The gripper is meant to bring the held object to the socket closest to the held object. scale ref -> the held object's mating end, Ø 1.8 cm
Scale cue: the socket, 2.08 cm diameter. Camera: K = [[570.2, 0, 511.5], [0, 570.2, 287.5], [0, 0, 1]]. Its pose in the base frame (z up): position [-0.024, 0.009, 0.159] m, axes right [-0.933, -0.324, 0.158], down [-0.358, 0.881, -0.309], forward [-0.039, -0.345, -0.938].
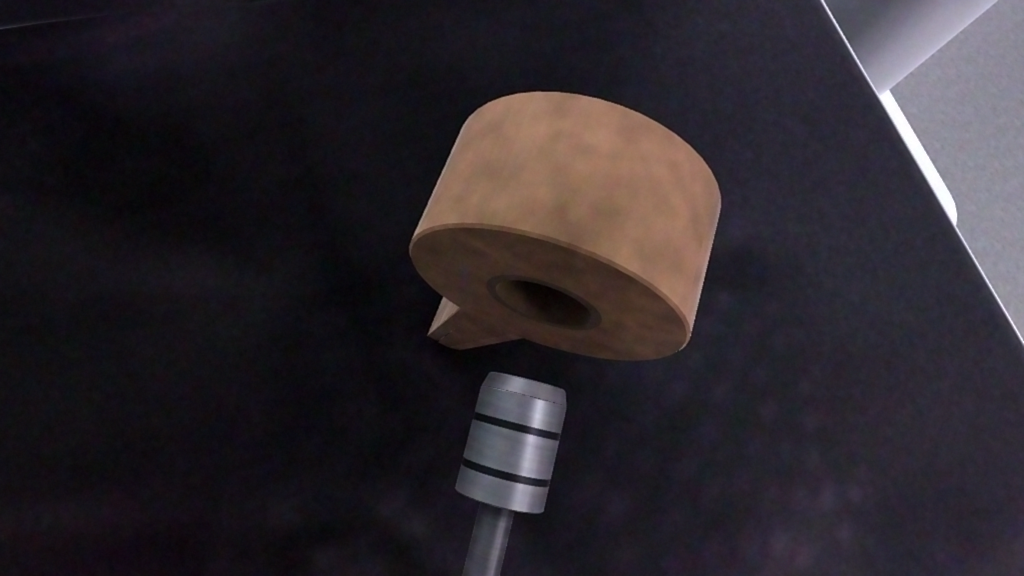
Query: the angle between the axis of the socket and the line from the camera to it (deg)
70 deg
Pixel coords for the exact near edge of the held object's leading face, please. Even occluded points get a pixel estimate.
(529, 379)
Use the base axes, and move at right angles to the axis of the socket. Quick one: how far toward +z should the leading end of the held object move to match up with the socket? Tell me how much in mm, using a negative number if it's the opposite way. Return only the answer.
+4.9
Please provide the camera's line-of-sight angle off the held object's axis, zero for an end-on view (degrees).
87 deg
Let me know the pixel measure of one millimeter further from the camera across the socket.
1.6
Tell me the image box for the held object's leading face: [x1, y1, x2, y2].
[487, 370, 567, 391]
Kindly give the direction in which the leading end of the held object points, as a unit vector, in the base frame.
[0.11, -0.98, 0.14]
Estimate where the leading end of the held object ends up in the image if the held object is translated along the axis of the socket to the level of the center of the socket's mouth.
(549, 314)
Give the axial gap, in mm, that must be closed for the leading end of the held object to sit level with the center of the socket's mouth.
15.3 mm
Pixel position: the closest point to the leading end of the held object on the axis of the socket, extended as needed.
(519, 372)
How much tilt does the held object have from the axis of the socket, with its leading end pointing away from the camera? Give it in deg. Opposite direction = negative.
-9
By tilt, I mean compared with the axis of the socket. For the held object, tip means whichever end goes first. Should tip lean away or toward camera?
away
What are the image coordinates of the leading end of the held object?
(527, 381)
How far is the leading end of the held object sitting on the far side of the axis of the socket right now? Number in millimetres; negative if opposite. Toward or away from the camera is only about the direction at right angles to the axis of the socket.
+5.1
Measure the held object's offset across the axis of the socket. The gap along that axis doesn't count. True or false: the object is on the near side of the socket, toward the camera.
False
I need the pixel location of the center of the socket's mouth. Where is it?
(542, 304)
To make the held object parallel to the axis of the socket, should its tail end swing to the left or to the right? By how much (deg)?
left, 5 deg
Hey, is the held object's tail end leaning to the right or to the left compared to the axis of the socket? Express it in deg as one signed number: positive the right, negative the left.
+5
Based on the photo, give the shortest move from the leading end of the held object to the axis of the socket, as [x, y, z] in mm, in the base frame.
[2.6, 0.0, 4.9]
